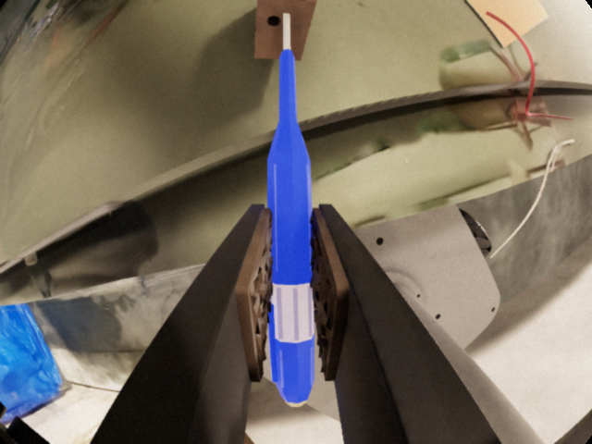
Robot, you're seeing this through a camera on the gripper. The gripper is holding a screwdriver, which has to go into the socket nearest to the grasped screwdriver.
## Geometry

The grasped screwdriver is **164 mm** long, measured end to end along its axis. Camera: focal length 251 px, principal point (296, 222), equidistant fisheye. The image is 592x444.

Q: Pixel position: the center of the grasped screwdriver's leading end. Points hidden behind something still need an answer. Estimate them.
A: (286, 13)

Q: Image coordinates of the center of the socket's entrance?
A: (273, 21)

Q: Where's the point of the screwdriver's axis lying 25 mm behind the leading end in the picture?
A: (287, 49)

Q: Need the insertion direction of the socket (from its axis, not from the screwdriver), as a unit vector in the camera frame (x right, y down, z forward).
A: [-0.04, -0.99, 0.17]

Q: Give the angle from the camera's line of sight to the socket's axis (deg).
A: 34.5

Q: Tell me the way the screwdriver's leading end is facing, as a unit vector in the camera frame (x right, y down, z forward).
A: [-0.03, -1.00, 0.06]

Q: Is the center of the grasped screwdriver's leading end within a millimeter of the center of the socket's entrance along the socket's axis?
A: yes

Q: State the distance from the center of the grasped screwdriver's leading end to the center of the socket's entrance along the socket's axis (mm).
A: 0.4

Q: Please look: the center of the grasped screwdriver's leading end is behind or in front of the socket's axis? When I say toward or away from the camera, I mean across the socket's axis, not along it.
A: in front

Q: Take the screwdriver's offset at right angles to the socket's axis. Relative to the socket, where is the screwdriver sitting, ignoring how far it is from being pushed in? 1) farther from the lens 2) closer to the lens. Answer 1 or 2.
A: 2

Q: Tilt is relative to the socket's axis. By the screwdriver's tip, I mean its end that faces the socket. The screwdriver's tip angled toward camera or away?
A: toward
